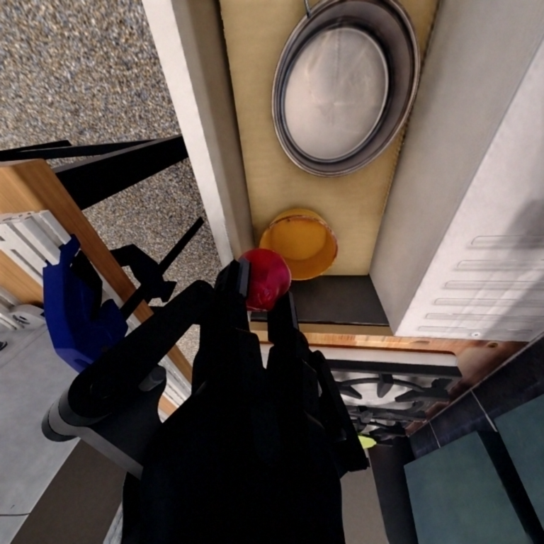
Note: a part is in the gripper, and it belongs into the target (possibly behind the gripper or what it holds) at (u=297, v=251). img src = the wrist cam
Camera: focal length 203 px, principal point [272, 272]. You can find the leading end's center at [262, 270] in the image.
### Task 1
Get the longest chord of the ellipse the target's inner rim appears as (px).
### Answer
75
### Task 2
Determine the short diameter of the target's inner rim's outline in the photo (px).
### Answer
62
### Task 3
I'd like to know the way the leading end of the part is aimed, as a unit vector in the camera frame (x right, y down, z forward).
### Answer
[0.11, -0.57, 0.82]
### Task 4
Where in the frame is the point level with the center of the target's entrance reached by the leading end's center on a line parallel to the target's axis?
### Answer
[269, 237]
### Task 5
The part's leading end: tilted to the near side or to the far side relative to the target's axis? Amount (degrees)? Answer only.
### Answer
5 deg to the far side
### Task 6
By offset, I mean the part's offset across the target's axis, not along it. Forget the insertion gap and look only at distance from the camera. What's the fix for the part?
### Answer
Move it away from the camera.
